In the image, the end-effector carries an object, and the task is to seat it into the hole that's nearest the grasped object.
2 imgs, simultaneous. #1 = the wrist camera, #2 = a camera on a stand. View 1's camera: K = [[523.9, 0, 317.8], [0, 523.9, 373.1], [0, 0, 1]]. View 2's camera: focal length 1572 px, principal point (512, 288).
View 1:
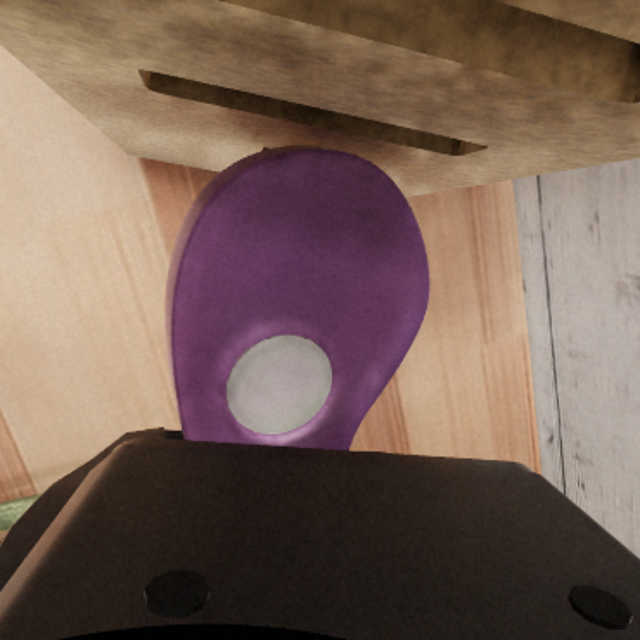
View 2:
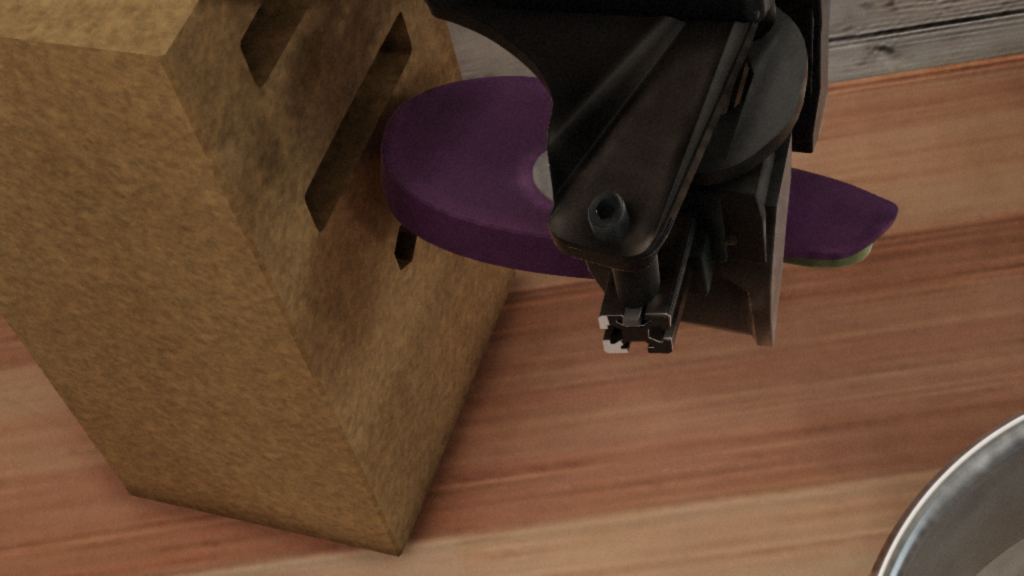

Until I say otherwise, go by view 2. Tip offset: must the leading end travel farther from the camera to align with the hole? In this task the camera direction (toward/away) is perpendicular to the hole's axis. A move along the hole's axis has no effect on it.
no

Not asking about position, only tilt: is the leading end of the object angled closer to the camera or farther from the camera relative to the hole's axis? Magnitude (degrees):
11 deg closer

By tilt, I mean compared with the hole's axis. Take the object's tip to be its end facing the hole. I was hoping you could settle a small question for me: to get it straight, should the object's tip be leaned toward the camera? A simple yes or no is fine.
No

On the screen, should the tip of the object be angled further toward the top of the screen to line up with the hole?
No

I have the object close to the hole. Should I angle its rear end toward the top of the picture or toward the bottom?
Top

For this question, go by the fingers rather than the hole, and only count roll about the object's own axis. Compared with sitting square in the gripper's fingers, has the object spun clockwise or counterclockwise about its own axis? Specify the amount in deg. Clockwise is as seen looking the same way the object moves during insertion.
17 deg clockwise

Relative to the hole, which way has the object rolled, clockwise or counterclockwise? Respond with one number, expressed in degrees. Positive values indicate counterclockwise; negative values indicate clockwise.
-12

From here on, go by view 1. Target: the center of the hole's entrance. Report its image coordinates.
(319, 118)

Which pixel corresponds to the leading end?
(318, 146)

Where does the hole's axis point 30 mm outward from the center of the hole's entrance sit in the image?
(286, 344)

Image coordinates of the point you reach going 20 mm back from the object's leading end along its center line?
(305, 282)

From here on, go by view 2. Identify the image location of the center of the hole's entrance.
(361, 119)

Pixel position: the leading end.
(385, 142)

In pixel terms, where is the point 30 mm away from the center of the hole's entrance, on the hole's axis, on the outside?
(526, 140)

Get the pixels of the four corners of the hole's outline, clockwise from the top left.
(400, 8), (413, 50), (320, 236), (302, 196)

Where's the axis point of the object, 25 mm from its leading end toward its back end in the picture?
(525, 167)

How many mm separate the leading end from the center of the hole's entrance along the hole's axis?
2 mm

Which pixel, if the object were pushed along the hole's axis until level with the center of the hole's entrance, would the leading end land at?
(374, 140)

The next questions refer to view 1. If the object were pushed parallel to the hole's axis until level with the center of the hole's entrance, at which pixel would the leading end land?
(320, 130)
